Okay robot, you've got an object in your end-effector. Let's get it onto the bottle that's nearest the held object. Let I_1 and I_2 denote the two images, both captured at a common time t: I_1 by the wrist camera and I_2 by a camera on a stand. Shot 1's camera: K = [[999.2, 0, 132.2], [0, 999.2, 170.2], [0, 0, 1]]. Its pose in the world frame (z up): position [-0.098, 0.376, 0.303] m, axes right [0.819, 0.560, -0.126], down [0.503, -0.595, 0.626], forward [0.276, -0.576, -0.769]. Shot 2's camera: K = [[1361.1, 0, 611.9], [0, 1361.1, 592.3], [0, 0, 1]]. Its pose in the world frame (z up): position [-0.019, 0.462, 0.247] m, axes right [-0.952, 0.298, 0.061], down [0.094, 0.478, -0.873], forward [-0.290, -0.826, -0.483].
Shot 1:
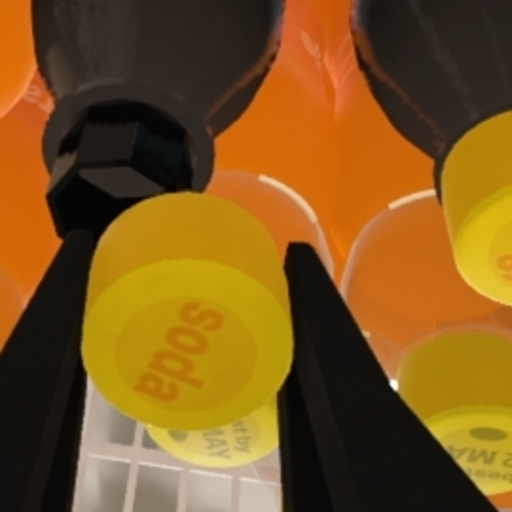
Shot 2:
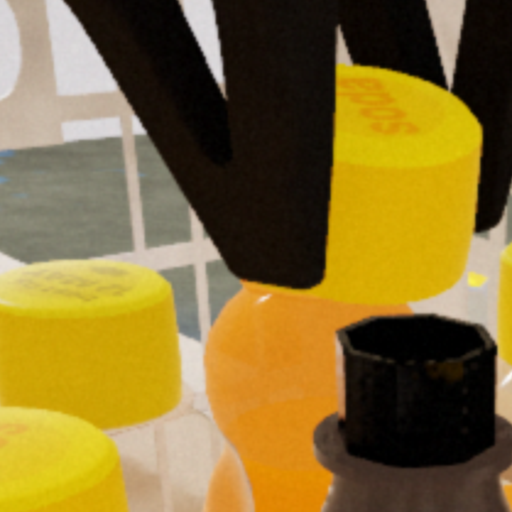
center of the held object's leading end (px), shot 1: [186, 275]
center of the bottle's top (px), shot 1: [115, 214]
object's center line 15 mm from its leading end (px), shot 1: [186, 337]
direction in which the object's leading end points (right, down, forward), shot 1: [0.04, -0.45, 0.89]
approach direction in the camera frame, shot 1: [0.13, -0.63, 0.77]
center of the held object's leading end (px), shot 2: [359, 250]
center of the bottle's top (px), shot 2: [415, 337]
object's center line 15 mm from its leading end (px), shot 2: [366, 137]
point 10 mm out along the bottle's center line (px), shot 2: [414, 267]
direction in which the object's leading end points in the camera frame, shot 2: [-0.18, 0.75, 0.64]
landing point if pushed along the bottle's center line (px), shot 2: [362, 362]
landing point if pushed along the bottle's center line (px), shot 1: [194, 207]
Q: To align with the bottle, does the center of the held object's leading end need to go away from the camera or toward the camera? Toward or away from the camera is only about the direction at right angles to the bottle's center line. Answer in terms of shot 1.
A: away
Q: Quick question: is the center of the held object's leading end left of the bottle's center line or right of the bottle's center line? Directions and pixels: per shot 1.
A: right
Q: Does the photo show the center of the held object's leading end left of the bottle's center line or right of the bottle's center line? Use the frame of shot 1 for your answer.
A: right
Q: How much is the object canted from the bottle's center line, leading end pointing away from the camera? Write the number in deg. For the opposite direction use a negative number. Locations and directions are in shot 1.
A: +12.9
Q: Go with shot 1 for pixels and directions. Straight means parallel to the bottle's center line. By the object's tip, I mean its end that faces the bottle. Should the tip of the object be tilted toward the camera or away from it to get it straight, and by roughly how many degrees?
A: Toward the camera, 12.9°
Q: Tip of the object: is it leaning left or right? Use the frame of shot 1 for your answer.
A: Left.
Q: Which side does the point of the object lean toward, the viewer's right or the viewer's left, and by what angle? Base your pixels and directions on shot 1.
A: The viewer's left, 3.2°
